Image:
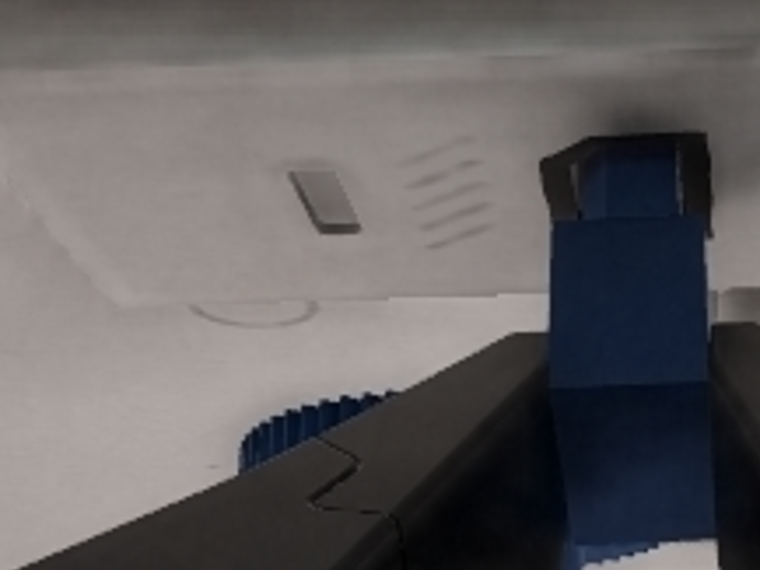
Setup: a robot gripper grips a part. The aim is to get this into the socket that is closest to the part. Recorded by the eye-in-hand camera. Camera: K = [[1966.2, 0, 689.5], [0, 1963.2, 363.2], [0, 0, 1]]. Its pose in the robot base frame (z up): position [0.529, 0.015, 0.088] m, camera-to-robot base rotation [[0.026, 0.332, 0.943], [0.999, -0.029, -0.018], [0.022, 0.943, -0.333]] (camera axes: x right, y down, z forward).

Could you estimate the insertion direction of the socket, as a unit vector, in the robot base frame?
[0.00, 0.00, -1.00]

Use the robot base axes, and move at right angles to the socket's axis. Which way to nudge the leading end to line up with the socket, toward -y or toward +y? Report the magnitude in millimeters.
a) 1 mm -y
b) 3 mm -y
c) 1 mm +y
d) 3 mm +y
a

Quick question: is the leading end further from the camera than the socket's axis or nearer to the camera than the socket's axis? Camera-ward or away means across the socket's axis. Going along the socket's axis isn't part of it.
Nearer

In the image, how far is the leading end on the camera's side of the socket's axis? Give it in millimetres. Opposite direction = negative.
7

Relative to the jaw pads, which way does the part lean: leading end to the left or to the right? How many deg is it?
0 degrees

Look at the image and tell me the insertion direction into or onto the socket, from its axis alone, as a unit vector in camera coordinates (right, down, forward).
[-0.02, -0.94, 0.33]

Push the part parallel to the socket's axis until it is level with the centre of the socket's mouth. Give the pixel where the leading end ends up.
[635, 159]

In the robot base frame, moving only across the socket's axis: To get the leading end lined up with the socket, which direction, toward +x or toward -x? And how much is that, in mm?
+x, 7 mm

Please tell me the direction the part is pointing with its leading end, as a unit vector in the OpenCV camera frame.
[-0.02, -0.78, 0.62]

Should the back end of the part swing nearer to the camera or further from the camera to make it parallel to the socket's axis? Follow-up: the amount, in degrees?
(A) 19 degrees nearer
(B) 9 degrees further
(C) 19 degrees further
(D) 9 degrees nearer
C

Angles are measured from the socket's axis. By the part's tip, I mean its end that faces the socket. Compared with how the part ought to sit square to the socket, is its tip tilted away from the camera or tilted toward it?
Away from the camera

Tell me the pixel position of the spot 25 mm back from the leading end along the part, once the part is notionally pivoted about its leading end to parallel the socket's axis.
[639, 492]

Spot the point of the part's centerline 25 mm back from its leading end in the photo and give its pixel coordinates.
[637, 447]

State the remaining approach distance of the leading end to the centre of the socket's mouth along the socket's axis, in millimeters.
5 mm

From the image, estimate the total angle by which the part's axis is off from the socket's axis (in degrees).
19 degrees
